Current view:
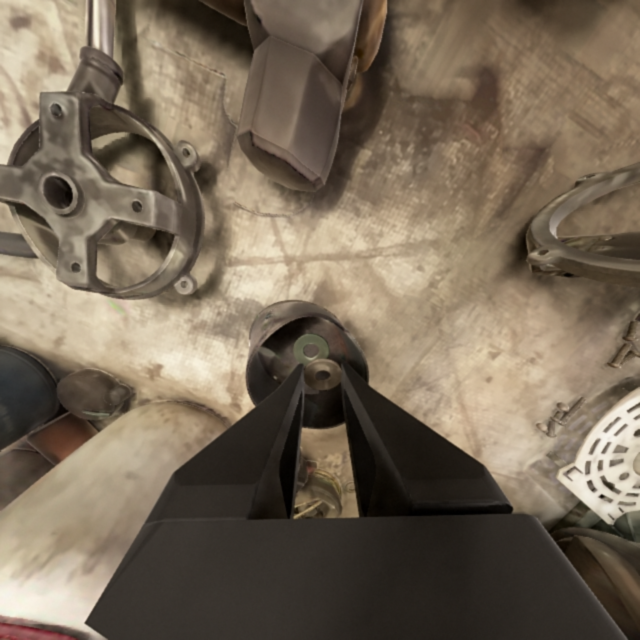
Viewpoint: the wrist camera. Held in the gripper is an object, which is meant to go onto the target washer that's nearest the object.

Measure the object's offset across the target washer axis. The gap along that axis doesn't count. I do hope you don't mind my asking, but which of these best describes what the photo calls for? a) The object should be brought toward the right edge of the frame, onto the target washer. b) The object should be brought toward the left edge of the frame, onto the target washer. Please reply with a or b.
b
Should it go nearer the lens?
Yes
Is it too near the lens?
No
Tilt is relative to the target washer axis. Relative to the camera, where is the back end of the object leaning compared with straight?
Away from the camera
